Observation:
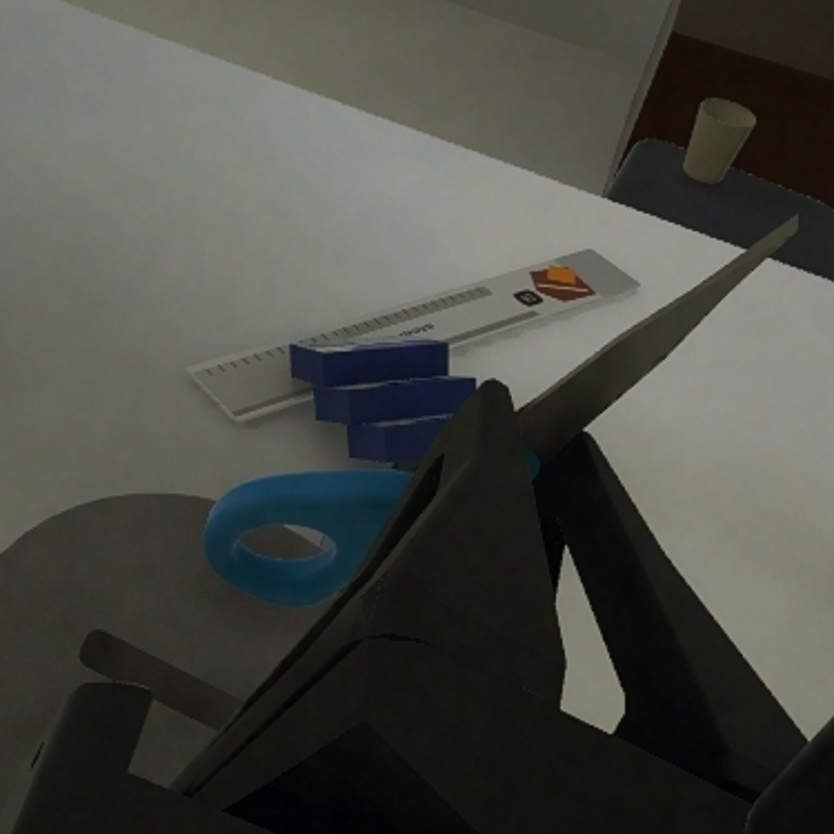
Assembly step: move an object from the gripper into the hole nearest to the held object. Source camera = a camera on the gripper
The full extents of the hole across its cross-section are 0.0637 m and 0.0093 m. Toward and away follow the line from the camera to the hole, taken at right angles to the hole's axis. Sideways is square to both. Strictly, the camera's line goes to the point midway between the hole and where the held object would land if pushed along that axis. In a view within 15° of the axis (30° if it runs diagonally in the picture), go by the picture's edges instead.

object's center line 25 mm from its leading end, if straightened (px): (376, 546)
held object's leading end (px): (317, 610)
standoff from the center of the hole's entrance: 12 mm
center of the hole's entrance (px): (227, 714)

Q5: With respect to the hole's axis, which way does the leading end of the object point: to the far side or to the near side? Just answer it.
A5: far side

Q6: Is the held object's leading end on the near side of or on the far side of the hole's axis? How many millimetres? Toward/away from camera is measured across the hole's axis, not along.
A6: 27 mm to the far side

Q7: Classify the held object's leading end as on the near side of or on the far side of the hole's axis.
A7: far side
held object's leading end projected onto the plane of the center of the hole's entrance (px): (291, 636)
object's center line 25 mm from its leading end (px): (370, 566)
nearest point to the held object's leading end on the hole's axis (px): (252, 688)

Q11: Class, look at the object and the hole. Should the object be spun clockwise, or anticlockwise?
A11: clockwise

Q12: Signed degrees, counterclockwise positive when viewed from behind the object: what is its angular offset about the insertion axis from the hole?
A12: +6
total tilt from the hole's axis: 12°
